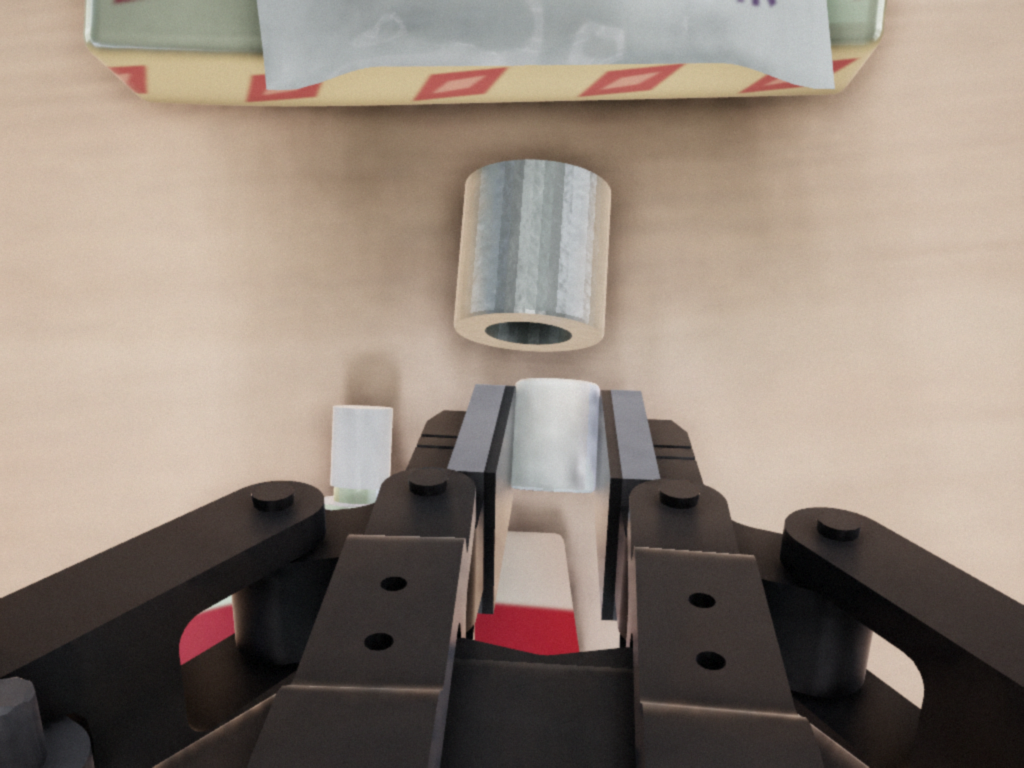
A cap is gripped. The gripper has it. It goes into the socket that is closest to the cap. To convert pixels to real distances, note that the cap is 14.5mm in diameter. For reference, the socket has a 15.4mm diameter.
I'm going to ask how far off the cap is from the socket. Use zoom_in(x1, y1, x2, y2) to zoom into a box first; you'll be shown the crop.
zoom_in(400, 200, 710, 510)
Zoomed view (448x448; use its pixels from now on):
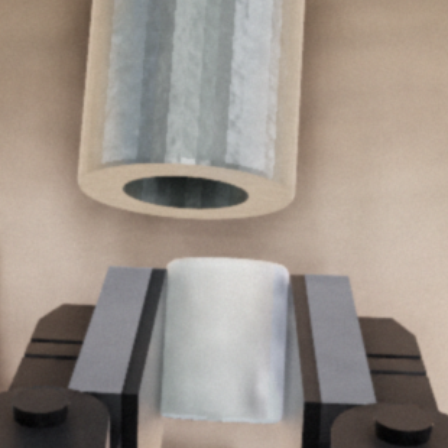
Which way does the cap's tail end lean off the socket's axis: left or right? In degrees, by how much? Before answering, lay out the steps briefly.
Leading end at (227, 263)
10 mm back along its center line: (223, 347)
If it were straight, that would be at (222, 346)
The difference has a component of 1.0 px right
At about 8.49 px/mm, that's 1.0 / 8.49 = 0.1 mm
Its tail end leans asin(0.1 / 10) = 1° that way, so its leading end points left
=> right, 1°
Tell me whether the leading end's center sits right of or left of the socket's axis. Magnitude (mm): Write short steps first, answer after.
Leading end at (227, 263), socket at (185, 193)
Gap along the axis ≈ 9.1 mm
Pushed straight in, it lands at (232, 189)
Its miss has a component of 46.4 px right
Scale that way ≈ 8.23 px/mm
Offset = 46.4 / 8.23 = 5.6 mm
=> right, 5.6 mm
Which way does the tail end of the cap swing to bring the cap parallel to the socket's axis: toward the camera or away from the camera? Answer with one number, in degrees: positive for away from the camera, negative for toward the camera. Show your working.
Leading end at (227, 263)
10 mm back along its center line: (223, 347)
If it were straight, that would be at (222, 346)
The difference has a component of 1.3 px away from the camera
At about 1.24 px/mm, that's 1.3 / 1.24 = 1.0 mm
Its tail end leans asin(1.0 / 10) = 6° that way, so its leading end points toward the camera
=> -6
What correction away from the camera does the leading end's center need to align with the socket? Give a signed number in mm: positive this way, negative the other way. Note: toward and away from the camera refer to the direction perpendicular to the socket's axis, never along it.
3.0
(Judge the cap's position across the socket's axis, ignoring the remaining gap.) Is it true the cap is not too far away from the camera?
Yes
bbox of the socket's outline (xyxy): [122, 175, 249, 209]
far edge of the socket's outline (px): (185, 208)
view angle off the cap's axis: 84°
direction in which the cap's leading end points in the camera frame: [0.05, -0.99, 0.09]
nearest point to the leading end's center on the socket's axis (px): (180, 265)
